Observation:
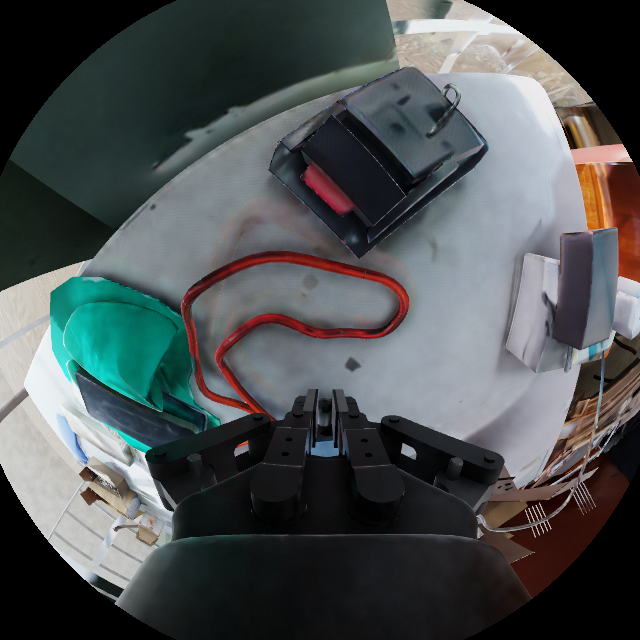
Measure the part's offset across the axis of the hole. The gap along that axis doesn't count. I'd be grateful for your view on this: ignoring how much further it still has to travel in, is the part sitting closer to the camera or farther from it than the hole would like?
farther
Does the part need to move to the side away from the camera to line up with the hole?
No
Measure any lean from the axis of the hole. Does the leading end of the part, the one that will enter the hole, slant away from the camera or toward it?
toward
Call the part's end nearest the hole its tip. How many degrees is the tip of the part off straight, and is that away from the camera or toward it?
9°, toward the camera
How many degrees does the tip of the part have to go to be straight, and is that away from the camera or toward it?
9°, away from the camera
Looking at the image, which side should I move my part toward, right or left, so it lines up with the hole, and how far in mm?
Right, 2.1 mm
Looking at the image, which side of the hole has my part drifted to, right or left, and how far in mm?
Left, 2.1 mm
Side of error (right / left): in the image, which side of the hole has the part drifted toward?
Left
